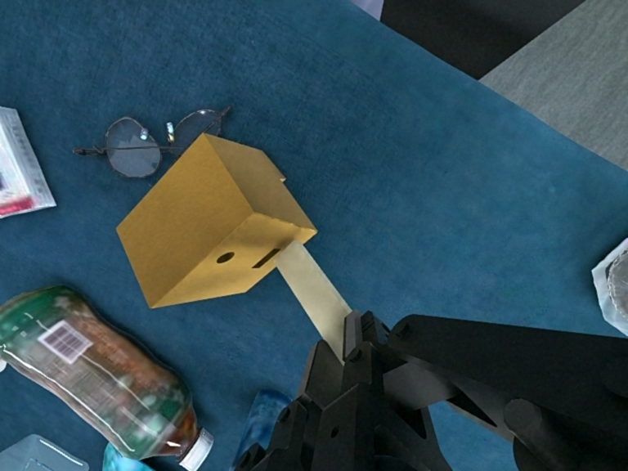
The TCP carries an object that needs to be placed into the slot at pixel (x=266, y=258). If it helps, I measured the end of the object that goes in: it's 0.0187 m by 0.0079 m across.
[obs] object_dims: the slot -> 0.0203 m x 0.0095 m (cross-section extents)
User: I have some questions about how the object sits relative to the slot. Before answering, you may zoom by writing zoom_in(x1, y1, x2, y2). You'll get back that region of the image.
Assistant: zoom_in(170, 190, 370, 390)
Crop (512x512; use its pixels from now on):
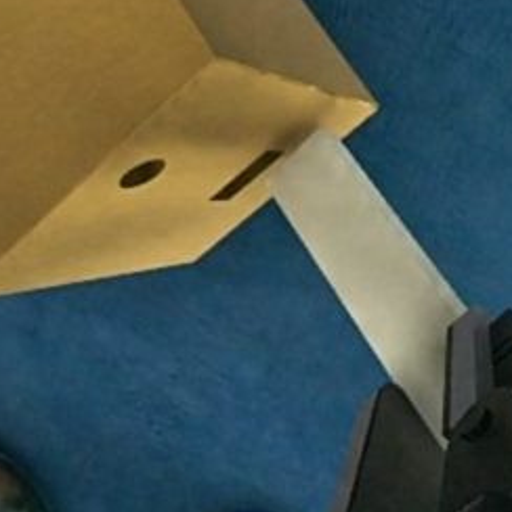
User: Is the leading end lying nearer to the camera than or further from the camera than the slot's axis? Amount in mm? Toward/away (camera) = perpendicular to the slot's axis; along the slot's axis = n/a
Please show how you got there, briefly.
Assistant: Leading end at (300, 158), slot at (247, 176)
Gap along the axis ≈ 5.4 mm
Pushed straight in, it lands at (288, 140)
Its miss has a component of 8.7 px nearer to the camera
Scale that way ≈ 1.36 px/mm
Offset = 8.7 / 1.36 = 6.4 mm
So: nearer, 6.4 mm
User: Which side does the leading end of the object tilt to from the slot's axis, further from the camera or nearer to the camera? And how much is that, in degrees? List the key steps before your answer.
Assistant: If it were straight, the object would be seen about 72° from end-on
It's seen about 62° from end-on
Its rear end leans 72 - 62 = 10° nearer to the camera, so its leading end points further from the camera
So: further, 10°
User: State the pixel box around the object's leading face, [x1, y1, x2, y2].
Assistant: [264, 128, 335, 186]
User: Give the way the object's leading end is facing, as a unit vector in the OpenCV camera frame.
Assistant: [-0.55, -0.70, 0.45]
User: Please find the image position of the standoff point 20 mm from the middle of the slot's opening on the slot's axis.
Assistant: (289, 243)
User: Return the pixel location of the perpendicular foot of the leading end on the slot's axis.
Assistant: (258, 194)
